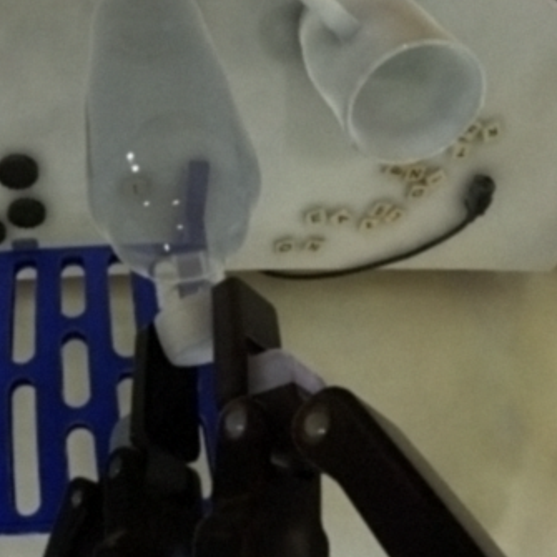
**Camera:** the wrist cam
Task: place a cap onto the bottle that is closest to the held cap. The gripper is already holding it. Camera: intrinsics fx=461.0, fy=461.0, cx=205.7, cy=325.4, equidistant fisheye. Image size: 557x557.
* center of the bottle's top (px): [192, 297]
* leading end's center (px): [199, 310]
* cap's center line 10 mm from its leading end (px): [209, 341]
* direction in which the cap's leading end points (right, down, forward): [-0.27, -0.91, 0.32]
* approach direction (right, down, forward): [-0.16, -0.87, 0.46]
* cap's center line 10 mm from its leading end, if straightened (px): [205, 340]
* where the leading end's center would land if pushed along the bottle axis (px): [197, 296]
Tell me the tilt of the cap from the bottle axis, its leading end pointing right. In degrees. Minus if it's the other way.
-6
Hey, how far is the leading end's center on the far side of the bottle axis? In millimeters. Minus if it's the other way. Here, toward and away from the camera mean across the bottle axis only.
0
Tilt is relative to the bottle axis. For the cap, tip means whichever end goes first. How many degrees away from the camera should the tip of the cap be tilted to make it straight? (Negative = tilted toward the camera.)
9°
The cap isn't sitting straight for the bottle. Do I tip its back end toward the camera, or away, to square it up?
Toward
